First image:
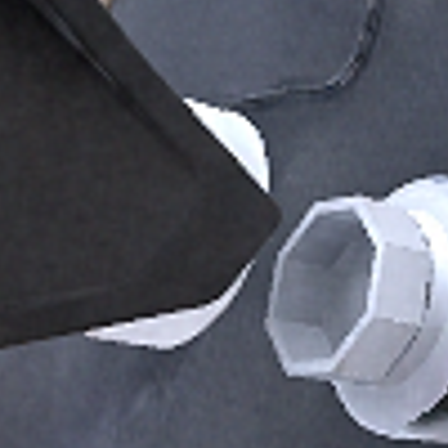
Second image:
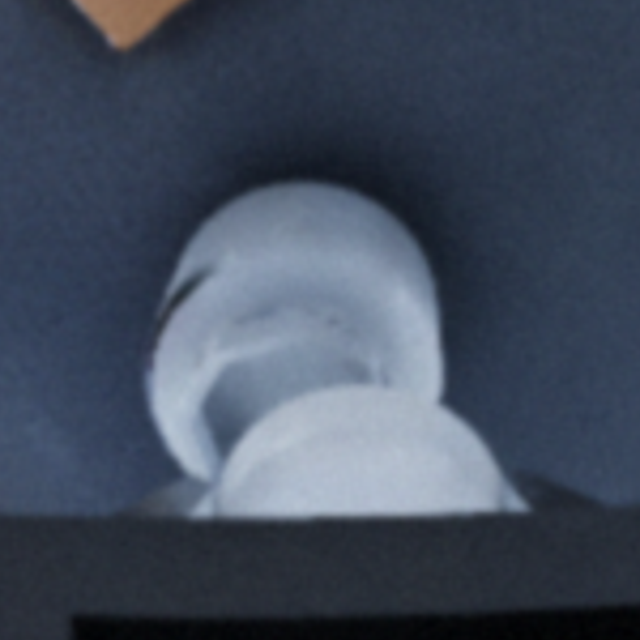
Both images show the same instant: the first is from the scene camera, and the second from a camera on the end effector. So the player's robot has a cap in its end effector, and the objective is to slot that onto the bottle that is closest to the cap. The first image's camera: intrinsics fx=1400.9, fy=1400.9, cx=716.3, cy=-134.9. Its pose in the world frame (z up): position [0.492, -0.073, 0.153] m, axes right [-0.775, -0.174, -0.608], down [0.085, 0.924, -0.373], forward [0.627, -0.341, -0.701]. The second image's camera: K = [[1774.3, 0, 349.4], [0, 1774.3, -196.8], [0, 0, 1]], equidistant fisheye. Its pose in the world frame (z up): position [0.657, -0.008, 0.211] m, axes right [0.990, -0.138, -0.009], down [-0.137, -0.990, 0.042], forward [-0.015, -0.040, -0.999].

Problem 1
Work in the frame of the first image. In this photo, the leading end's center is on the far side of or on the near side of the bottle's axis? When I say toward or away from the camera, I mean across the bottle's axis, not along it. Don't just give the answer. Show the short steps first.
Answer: The first image: leading end at (204, 229), bottle at (323, 283)
The second image: leading end at (360, 511), bottle at (285, 433)
Let g be the gap along the axis, d the offset away from the first image's camera, and s the offset downward in the first image
s ≈ -3.3 mm
In the first image it looks 15.0 mm out along the axis: 0.8 g + 0.59 d + 0.01 s = 15.0
In the second image it looks 7.7 mm across the axis (right is positive): 0.98 d - 0.22 s = 7.7
Solving: g = 13.5 mm, d = 7.1 mm
Answer: far side

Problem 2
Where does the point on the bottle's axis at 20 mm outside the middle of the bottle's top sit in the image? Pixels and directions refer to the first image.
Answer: (178, 254)

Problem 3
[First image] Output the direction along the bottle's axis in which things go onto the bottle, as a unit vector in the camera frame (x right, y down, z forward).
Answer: [0.61, 0.37, 0.70]

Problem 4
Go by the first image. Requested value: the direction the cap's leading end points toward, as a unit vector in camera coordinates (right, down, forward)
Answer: [0.61, 0.38, 0.69]

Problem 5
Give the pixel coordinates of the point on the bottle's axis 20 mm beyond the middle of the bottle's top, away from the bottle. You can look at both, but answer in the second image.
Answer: (276, 517)

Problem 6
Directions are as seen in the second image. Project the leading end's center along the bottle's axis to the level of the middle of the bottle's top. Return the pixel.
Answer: (361, 455)

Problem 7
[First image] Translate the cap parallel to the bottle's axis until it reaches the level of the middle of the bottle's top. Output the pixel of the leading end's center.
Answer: (296, 249)
